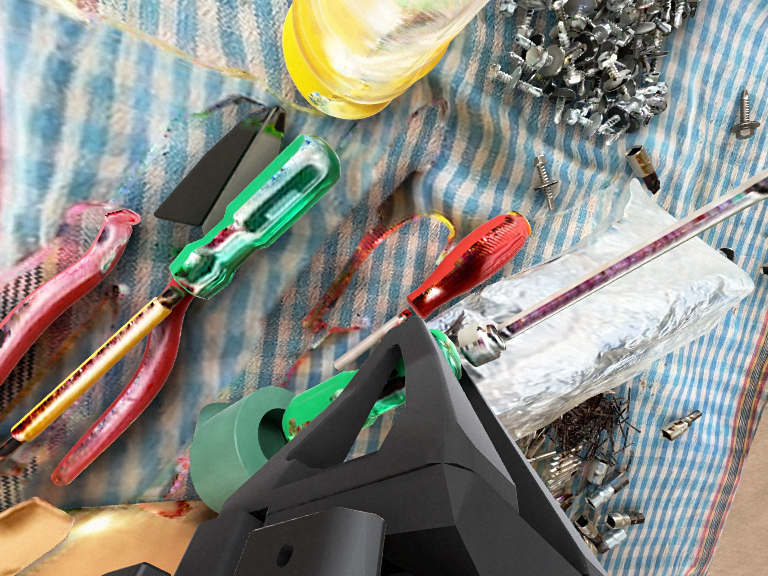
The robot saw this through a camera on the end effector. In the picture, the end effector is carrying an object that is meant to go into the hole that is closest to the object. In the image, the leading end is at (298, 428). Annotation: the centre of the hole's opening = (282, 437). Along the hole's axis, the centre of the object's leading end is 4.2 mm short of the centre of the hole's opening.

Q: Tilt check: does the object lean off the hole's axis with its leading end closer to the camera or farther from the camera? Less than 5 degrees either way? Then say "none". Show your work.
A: If it were straight, the object would be seen about 46° from end-on
It's seen about 45° from end-on
Its tail end leans 46 - 45 = 1° closer to the camera, so its leading end points farther from the camera
Answer: none
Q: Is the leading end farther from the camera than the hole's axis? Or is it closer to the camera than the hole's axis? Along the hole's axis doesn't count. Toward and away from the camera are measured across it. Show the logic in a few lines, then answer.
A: Leading end at (298, 428), hole at (282, 437)
Gap along the axis ≈ 4.2 mm
Pushed straight in, it lands at (291, 431)
Its miss has a component of 10.2 px farther from the camera
Scale that way ≈ 1.81 px/mm
Offset = 10.2 / 1.81 = 5.6 mm
Answer: farther
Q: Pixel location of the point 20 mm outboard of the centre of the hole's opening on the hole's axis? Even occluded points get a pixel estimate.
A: (316, 420)
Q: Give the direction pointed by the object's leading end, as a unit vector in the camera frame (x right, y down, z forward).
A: [-0.75, 0.50, 0.43]
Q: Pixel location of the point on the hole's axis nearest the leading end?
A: (289, 433)
